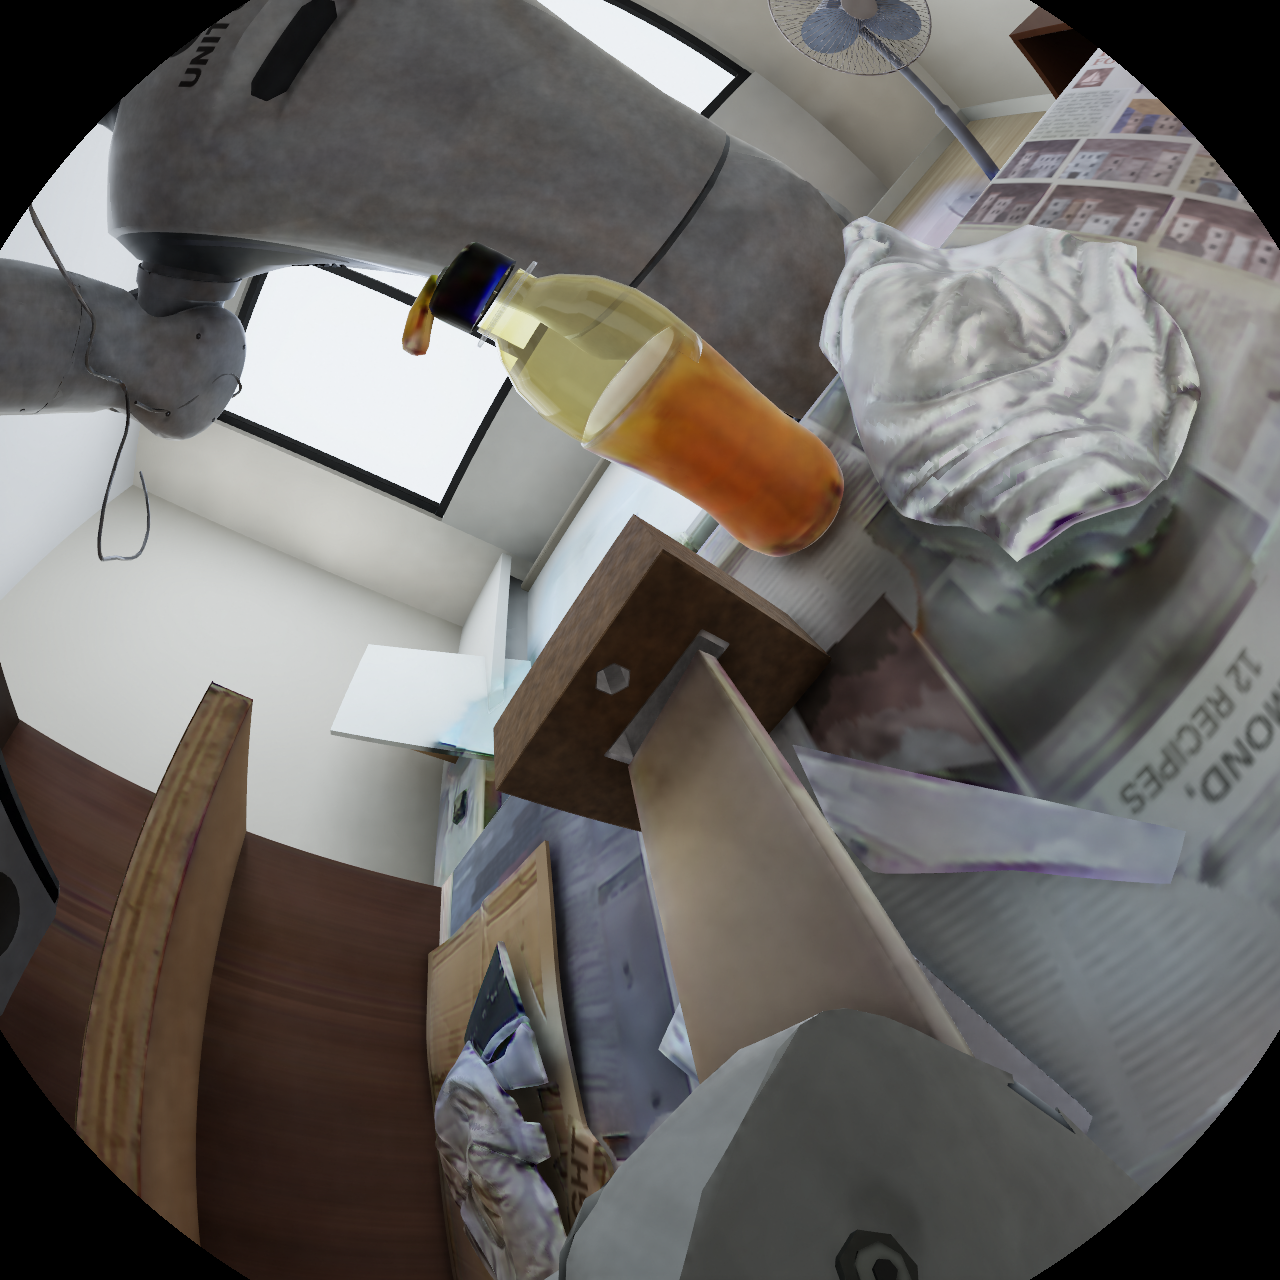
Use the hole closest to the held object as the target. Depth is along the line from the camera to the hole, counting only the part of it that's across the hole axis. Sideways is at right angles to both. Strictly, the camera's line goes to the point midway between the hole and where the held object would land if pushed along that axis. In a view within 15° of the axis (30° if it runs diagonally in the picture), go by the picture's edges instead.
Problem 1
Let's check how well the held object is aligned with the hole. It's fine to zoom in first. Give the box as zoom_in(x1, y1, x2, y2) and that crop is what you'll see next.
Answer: zoom_in(470, 610, 990, 1130)
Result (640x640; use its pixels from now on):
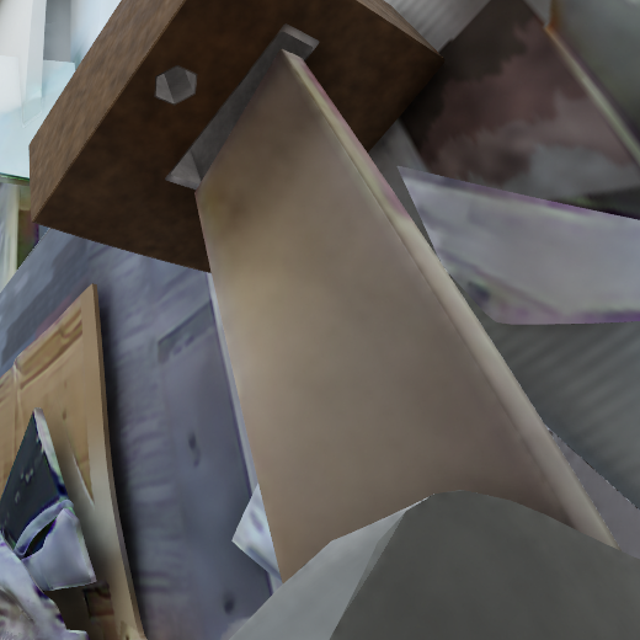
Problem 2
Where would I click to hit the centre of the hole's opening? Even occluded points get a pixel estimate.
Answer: x=239, y=113
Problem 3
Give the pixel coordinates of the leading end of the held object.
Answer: x=246, y=126
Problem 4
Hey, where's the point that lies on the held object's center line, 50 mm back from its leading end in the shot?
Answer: x=296, y=252
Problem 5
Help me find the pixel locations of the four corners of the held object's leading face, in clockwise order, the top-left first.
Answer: x=280, y=47, x=302, y=57, x=214, y=197, x=193, y=189
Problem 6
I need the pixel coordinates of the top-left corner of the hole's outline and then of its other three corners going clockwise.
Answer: x=281, y=29, x=313, y=47, x=202, y=186, x=169, y=174
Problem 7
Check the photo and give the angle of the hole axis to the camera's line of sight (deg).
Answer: 41°
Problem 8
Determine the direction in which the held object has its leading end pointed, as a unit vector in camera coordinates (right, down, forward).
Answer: [-0.14, -0.35, 0.93]
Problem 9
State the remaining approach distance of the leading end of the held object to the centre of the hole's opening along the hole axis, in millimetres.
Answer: 2.9 mm
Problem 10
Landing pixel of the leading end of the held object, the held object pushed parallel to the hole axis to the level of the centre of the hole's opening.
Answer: x=242, y=119
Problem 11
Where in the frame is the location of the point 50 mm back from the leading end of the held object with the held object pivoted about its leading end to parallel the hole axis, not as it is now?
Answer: x=318, y=278
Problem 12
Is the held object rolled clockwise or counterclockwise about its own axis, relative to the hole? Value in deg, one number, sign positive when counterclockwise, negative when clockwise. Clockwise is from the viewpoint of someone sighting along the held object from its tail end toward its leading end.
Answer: 5
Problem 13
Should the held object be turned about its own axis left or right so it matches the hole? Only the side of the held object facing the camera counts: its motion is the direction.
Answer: right
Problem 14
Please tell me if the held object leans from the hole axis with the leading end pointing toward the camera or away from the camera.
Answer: away
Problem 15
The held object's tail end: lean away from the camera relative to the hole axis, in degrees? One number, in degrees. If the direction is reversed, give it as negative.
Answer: -11
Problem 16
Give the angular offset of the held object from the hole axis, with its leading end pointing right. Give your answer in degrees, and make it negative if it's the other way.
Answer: 2
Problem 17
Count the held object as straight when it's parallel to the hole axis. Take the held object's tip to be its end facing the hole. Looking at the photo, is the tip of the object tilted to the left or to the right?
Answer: To the right.
